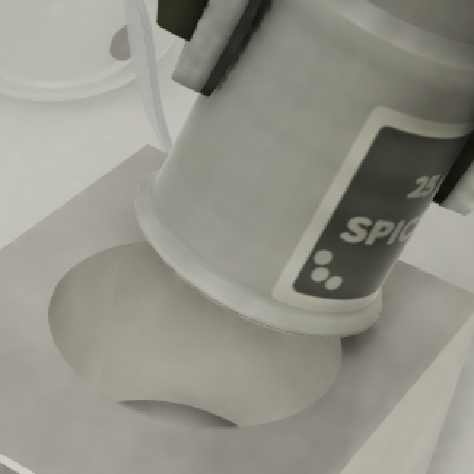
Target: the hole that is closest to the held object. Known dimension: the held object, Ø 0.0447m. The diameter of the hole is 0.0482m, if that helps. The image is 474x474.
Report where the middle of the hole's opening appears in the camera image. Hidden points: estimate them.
[196, 327]
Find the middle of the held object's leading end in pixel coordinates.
[254, 257]
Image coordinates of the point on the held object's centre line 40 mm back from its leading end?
[366, 53]
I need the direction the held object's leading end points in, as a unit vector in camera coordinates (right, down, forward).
[-0.39, 0.77, 0.50]
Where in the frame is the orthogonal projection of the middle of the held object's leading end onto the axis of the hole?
[203, 290]
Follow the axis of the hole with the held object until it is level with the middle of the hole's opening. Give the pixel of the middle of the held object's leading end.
[246, 294]
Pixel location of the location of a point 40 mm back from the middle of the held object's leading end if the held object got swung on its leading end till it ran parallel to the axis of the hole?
[302, 44]
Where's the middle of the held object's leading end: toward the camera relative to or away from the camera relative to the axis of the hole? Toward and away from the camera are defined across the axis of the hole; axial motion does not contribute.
away
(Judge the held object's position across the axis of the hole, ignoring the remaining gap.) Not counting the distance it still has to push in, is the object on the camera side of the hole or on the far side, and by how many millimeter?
On the far side, 11.8 mm.
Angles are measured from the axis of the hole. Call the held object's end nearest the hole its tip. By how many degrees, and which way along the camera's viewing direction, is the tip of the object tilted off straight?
6.0° toward the camera
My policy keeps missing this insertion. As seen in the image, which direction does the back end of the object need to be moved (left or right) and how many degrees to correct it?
Left, 14.2 degrees
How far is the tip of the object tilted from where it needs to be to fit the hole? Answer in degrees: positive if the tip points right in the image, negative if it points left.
-14.2°
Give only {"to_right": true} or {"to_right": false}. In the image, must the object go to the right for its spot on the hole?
{"to_right": false}
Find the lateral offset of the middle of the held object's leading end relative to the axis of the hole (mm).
13.7 mm
